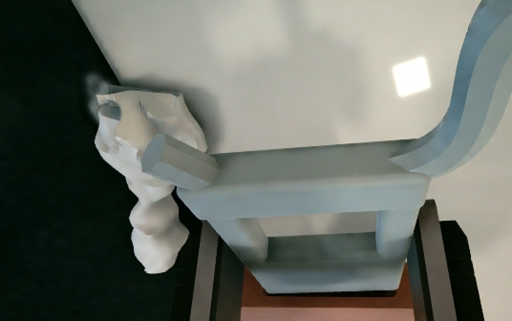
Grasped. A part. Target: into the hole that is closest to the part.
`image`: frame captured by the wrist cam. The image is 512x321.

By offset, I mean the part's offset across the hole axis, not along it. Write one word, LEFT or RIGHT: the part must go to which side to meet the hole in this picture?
LEFT

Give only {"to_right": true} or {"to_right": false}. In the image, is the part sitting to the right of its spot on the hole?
{"to_right": true}

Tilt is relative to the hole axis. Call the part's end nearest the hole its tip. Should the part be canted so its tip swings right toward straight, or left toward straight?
Left

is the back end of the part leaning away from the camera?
no

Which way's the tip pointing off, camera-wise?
Away from the camera.

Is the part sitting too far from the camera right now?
No

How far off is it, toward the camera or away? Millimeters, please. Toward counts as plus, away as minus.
+1.6 mm
